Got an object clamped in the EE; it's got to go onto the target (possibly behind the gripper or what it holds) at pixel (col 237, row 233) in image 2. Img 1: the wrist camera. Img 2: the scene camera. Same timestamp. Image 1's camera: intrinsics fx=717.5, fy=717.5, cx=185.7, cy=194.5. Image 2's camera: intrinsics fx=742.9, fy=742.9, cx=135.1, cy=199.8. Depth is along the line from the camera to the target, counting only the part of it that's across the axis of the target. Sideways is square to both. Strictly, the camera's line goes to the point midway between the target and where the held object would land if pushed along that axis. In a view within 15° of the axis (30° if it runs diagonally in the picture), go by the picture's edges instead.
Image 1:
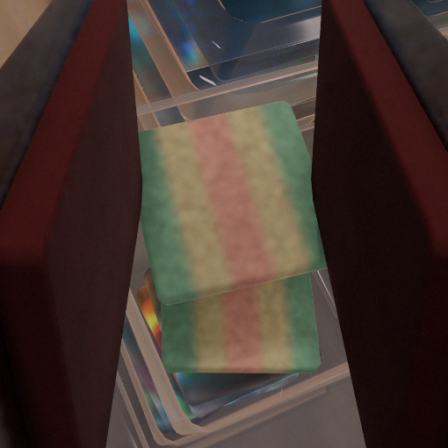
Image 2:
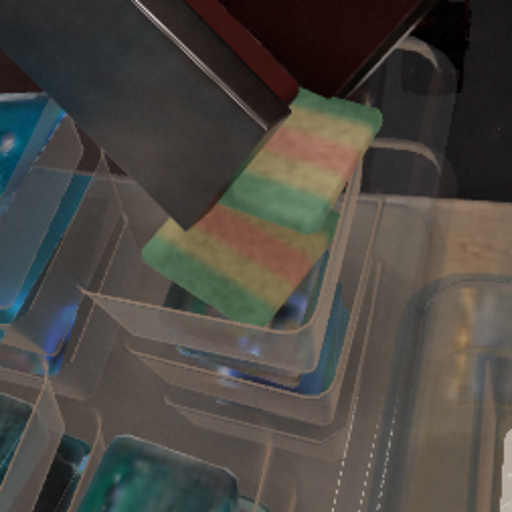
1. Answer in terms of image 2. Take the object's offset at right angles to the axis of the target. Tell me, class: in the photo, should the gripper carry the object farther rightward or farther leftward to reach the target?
It should carry it farther leftward.

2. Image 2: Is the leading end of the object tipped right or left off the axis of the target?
left

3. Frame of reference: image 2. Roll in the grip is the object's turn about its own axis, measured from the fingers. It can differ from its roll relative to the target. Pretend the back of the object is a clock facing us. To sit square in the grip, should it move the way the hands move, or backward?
It should move the way the hands move, 13.4°.

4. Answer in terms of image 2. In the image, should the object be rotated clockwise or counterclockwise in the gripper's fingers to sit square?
clockwise

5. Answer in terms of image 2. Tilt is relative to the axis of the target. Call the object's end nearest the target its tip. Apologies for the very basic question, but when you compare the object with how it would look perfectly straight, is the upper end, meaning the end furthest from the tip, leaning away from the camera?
Yes

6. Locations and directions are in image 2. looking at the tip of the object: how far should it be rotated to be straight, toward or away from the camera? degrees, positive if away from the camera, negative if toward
+6.3°

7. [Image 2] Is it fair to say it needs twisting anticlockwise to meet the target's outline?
No

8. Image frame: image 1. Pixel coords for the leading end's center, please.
(228, 203)

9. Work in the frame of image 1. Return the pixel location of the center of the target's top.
(239, 288)

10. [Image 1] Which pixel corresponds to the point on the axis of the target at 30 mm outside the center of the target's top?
(309, 183)

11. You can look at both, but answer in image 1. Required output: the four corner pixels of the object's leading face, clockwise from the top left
(123, 146), (287, 110), (344, 266), (160, 309)

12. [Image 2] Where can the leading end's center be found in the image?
(266, 153)

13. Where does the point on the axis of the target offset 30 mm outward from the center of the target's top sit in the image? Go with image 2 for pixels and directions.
(187, 90)

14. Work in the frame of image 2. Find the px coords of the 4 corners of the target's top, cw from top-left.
(223, 152), (346, 213), (254, 330), (135, 252)

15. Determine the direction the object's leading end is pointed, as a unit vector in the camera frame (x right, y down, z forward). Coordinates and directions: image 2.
[0.13, 0.68, 0.72]

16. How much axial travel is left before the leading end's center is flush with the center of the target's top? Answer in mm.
16.1 mm

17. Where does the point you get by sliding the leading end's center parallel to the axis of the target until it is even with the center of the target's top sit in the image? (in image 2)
(283, 223)

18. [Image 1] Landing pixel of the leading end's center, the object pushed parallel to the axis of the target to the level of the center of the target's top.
(203, 255)
